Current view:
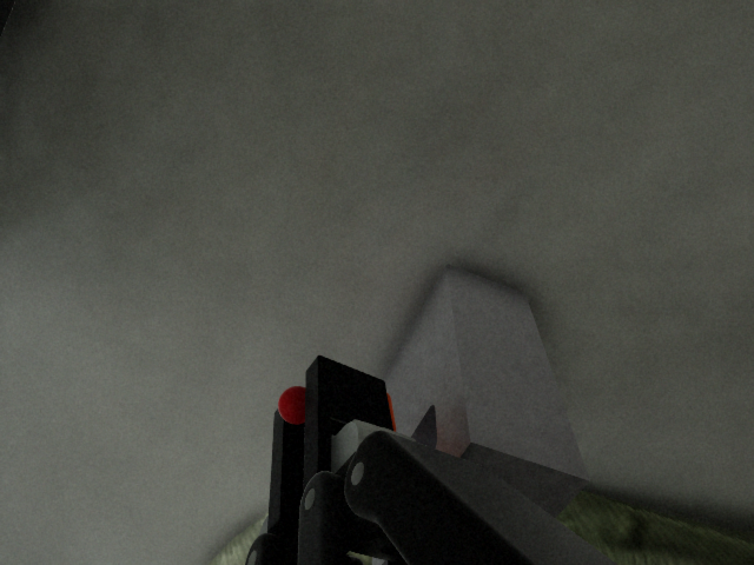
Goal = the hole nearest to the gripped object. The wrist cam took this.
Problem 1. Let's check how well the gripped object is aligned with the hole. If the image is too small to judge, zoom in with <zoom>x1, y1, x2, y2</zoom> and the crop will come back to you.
<zoom>190, 275, 480, 565</zoom>
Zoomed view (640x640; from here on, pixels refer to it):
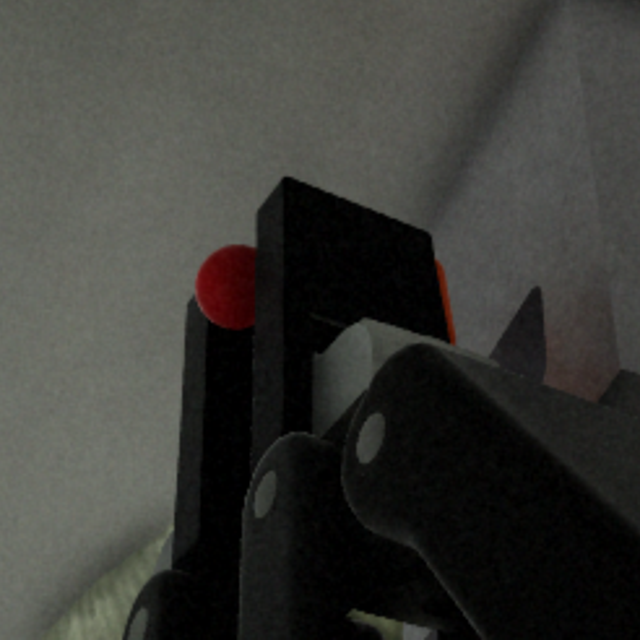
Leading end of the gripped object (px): (418, 346)
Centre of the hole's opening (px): (510, 376)
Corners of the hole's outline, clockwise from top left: (540, 275), (548, 378), (479, 479), (477, 373)
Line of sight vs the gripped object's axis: 61.3°
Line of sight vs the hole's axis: 70.7°
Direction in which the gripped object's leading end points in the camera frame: [0.84, 0.38, 0.39]
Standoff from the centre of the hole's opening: 12 mm
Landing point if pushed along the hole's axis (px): (502, 373)
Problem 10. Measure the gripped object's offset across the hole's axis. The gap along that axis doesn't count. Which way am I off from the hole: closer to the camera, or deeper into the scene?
Deeper into the scene.
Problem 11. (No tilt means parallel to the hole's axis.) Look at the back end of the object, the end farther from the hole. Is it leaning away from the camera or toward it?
Toward it
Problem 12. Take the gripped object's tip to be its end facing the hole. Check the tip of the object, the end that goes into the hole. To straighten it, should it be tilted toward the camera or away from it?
Toward the camera
